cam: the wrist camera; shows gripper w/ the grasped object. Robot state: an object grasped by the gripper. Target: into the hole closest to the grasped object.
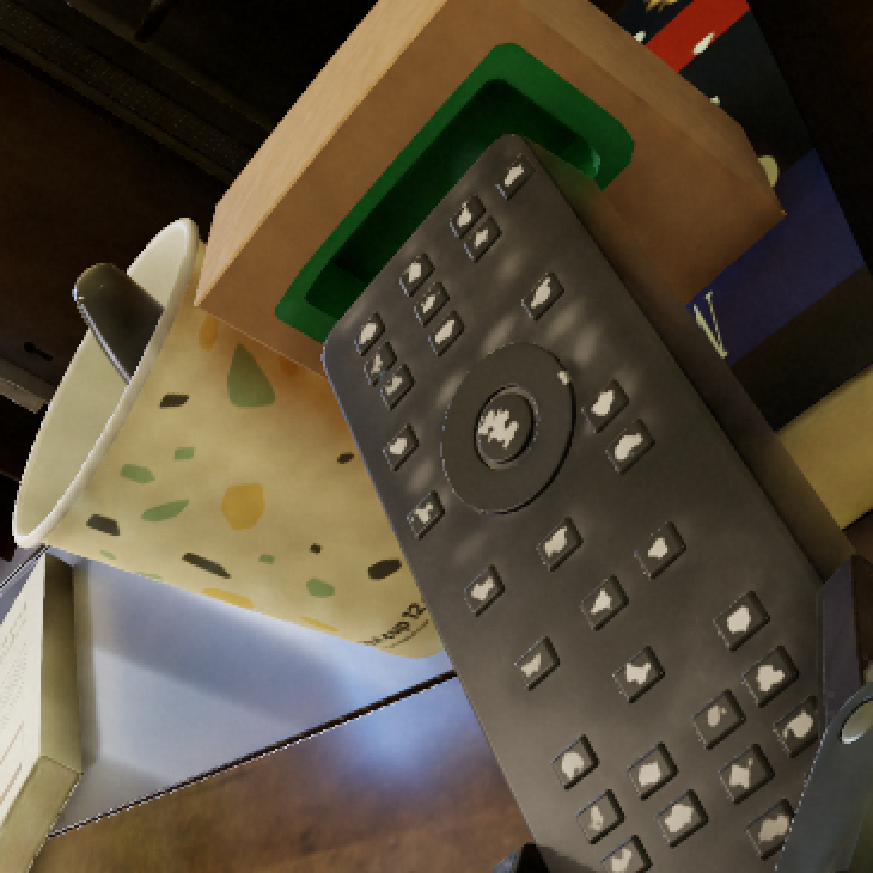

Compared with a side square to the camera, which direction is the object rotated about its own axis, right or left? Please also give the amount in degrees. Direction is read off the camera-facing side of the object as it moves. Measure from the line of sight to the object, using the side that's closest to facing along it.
26.4° left

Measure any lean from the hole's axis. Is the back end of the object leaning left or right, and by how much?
Right, 17.6°

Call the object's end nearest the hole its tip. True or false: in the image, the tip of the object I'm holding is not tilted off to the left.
False

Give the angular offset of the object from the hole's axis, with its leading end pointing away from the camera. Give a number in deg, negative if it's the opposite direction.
-9.2

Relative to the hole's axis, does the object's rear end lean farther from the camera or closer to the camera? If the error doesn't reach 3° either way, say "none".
farther

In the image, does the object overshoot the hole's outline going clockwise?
Yes.

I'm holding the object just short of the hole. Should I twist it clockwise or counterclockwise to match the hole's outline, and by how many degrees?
Counterclockwise, 2.0 degrees.

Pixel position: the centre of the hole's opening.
(449, 228)

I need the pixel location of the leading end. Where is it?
(450, 258)

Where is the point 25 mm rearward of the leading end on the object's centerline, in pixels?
(501, 349)

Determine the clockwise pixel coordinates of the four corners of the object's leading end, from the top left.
(501, 127), (585, 178), (408, 373), (318, 340)

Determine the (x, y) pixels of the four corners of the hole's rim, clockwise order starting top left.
(494, 72), (611, 159), (413, 364), (298, 297)

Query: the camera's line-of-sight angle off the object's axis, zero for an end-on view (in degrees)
45.3

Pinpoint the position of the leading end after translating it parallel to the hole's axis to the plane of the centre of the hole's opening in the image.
(448, 228)
